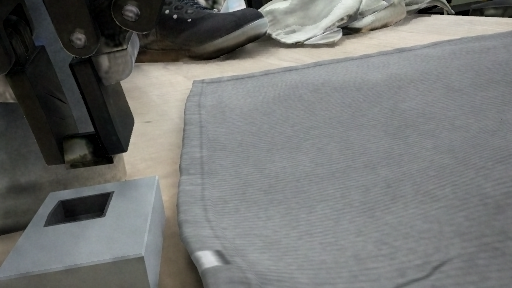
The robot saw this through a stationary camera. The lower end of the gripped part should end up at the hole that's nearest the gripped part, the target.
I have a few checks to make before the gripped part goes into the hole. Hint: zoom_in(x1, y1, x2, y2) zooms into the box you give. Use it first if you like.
zoom_in(0, 80, 190, 270)
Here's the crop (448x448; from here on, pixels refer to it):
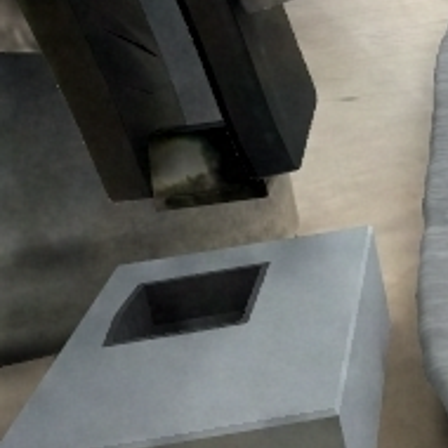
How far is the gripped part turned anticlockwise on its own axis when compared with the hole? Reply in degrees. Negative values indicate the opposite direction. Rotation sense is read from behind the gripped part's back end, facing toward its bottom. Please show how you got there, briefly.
Across its bottom, its midline runs from (166, 192) to (279, 177)
Matched to the hole, that would run from (165, 193) to (279, 176)
So it's rolled about 2° clockwise
Final answer: -2
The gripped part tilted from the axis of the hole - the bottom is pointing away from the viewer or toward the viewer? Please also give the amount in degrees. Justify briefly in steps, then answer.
If it were straight, the gripped part would be seen about 75° from end-on
It's seen about 75° from end-on
Its back end leans 75 - 75 = 0°
Final answer: 0°
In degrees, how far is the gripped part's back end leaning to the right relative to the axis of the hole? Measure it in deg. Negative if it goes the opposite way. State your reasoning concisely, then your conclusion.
Bottom at (222, 184)
10 mm back along its center line: (210, 122)
If it were straight, that would be at (208, 123)
The difference has a component of 1.2 px to the right
At about 6.8 px/mm, that's 1.2 / 6.8 = 0.2 mm
Its back end leans asin(0.2 / 10) = 1° that way, so its bottom points to the left
Final answer: +1
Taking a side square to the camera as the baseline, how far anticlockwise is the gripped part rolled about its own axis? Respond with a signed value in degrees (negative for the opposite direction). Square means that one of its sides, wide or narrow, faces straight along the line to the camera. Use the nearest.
-14
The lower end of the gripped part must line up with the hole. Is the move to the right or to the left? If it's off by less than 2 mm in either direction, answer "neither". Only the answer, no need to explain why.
left
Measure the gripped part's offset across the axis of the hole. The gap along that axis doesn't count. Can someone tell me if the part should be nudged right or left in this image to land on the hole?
It should be nudged left.
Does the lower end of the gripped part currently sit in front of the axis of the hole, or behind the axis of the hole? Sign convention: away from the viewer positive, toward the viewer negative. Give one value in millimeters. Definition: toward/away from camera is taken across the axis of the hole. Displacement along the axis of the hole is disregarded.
+13.1
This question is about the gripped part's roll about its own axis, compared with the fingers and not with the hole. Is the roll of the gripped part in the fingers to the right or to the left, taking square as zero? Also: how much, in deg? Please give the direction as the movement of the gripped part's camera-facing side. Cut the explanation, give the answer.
right, 6°
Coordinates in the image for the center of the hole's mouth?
(187, 302)
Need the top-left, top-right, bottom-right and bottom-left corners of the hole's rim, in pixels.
(140, 285), (262, 265), (240, 321), (105, 343)
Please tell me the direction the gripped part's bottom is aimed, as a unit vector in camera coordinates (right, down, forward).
[0.12, 0.95, 0.28]
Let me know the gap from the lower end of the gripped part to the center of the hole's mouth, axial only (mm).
12.7 mm
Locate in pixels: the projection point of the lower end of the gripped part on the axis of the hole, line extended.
(168, 221)
